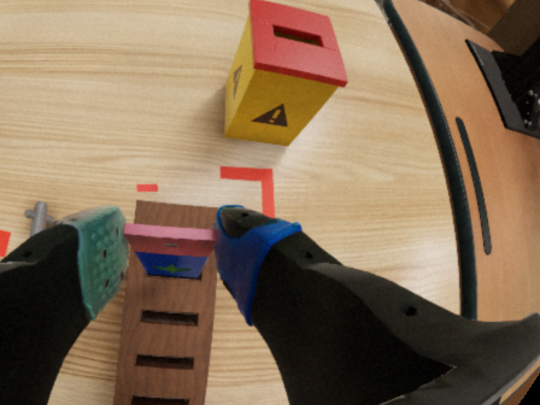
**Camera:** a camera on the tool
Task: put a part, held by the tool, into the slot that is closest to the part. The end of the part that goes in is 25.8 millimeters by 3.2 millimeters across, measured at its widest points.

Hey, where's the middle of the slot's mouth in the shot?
[173, 272]
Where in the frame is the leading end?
[172, 273]
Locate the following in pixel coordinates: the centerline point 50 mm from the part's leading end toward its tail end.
[171, 252]
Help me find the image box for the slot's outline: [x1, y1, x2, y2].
[144, 263, 201, 280]
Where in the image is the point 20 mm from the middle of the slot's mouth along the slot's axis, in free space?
[176, 271]
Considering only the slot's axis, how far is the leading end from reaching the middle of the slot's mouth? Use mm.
Unclear from nearly end-on: roughly 0 to 13 mm. A side view would settle it.
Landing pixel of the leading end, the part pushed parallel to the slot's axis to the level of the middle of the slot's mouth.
[172, 273]
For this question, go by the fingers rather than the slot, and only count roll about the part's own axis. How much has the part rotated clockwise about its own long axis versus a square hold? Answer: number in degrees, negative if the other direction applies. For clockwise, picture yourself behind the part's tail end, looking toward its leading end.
6
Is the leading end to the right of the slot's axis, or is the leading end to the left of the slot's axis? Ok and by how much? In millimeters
0 mm
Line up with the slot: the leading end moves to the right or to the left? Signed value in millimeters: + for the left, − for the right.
0
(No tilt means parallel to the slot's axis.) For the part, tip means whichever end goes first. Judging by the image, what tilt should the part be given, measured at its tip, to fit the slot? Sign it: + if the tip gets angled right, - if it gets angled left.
-4°
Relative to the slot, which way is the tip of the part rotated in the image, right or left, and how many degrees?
Right, 4 degrees
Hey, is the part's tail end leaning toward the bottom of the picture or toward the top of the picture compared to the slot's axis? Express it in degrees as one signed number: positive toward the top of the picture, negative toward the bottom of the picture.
7
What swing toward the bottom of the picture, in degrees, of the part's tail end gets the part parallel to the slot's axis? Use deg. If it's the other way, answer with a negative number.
7
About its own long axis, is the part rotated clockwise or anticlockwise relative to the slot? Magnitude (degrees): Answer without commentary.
0°
